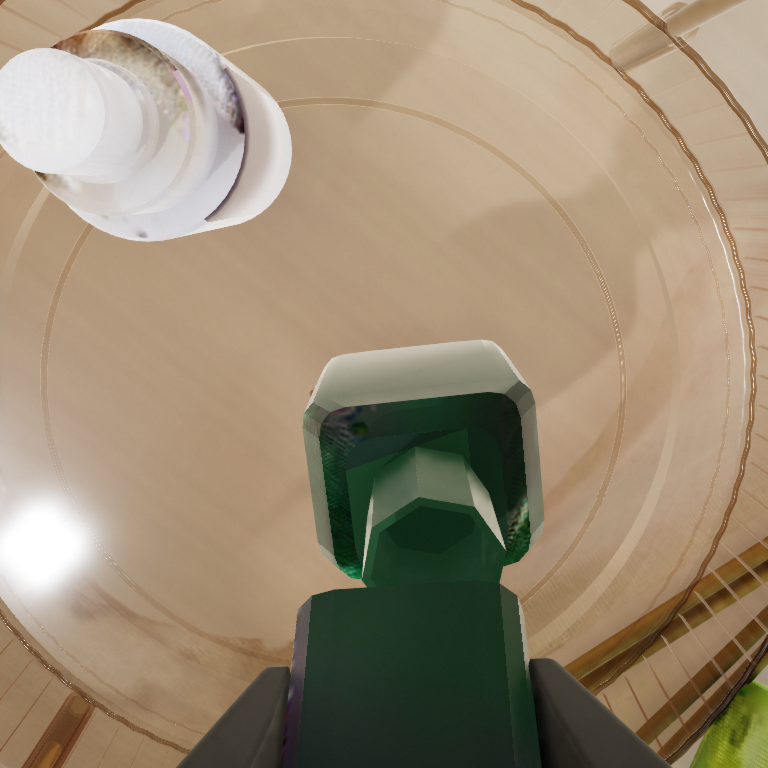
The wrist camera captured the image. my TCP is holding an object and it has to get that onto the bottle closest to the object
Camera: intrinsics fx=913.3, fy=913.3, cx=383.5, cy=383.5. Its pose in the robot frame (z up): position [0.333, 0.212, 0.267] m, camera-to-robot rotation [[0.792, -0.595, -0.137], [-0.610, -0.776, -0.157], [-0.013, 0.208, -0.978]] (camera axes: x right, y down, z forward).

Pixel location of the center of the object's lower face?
[414, 669]

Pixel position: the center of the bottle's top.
[433, 565]

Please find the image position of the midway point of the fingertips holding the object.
[410, 703]

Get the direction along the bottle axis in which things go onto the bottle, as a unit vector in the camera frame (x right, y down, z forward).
[0.01, -0.21, 0.98]

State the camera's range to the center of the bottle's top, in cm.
15.2 cm

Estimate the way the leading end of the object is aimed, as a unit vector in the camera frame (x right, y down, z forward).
[0.02, -0.44, 0.90]

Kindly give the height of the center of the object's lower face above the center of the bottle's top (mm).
26.4 mm

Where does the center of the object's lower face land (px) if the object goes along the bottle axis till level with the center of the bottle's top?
[411, 586]

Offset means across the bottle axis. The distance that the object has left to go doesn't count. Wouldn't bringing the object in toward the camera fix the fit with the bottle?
Yes

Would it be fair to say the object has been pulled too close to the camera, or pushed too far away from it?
pushed

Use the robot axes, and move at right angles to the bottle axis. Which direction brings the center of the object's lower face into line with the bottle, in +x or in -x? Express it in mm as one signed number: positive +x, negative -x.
5.2

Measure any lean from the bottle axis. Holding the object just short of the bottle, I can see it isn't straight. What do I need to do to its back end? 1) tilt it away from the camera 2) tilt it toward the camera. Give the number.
2

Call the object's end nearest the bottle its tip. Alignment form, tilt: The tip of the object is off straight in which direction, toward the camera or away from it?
The tip is off straight by 14° toward the camera.

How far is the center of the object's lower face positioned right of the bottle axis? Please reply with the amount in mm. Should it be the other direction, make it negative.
-3.9

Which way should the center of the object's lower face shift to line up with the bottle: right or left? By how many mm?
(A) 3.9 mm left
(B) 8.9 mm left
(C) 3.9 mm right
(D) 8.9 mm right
C

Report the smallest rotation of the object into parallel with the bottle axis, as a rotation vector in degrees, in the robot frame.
[-11, 9, 0]

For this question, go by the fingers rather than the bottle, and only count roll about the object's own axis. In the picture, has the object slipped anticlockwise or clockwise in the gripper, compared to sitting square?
anticlockwise

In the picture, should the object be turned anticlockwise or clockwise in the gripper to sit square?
clockwise

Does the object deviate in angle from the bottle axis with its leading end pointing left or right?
right

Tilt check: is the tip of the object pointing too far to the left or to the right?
right

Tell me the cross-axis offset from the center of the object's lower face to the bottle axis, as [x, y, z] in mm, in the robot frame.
[5.2, 0.7, 0.0]

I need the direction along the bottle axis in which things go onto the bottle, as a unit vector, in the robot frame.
[0.00, 0.00, -1.00]

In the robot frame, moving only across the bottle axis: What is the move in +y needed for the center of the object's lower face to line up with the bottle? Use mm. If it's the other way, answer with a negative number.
0.7
